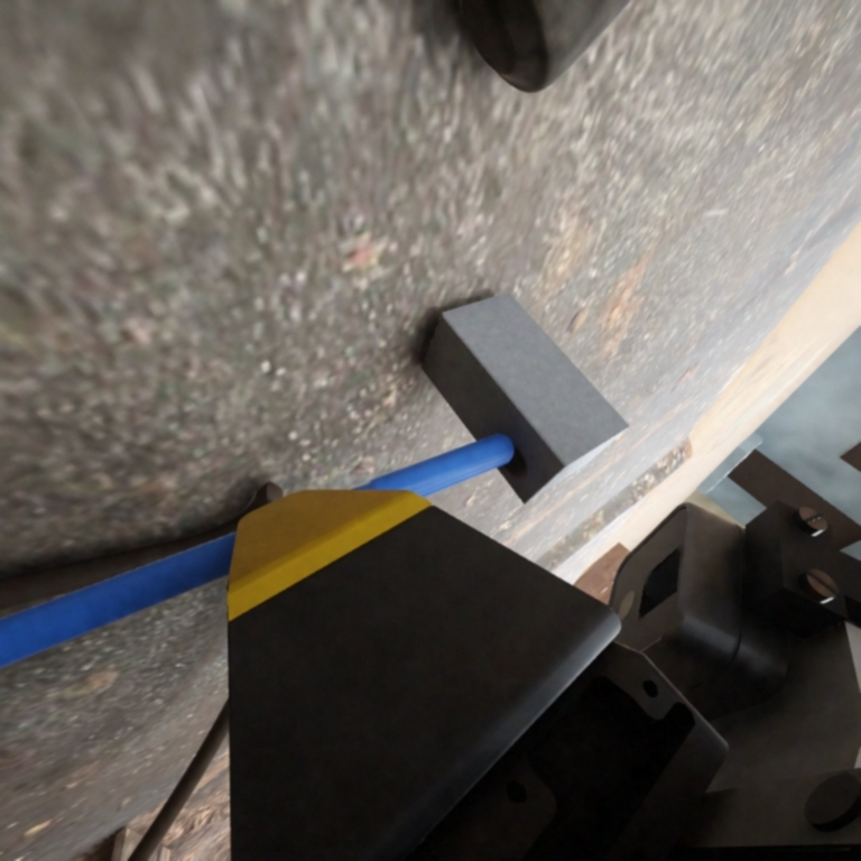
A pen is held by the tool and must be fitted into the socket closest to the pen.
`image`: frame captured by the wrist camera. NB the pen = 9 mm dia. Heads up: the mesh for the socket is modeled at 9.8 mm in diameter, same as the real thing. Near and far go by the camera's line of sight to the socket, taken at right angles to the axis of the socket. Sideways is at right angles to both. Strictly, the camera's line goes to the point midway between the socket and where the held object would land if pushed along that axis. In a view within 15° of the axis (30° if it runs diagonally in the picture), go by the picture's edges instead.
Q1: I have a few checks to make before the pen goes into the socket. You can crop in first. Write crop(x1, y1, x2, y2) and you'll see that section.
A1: crop(410, 370, 540, 500)
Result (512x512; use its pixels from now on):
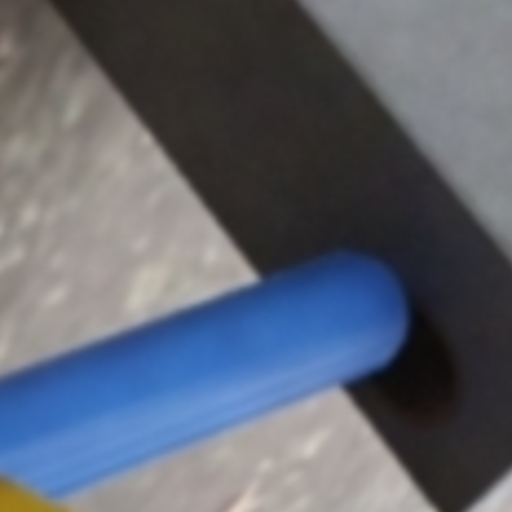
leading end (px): (377,302)
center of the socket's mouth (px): (404,356)
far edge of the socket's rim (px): (369,374)
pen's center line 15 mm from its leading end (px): (212,366)
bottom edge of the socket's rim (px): (438,415)
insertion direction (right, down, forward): [0.79, -0.37, 0.50]
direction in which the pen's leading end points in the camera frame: [0.85, -0.28, 0.45]
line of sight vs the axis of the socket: 53°
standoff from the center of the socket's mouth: 1.3 mm
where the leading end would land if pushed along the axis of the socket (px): (389,295)
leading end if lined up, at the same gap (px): (392,363)
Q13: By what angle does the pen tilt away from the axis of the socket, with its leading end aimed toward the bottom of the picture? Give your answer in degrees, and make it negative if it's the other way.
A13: +6
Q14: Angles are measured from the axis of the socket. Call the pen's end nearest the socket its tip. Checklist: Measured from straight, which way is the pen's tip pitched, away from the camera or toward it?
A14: The tip is pitched 2° toward the camera.
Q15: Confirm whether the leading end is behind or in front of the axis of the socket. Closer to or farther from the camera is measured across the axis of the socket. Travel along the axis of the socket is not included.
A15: in front
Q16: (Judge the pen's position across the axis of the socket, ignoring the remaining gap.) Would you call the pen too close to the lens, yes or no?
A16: Yes
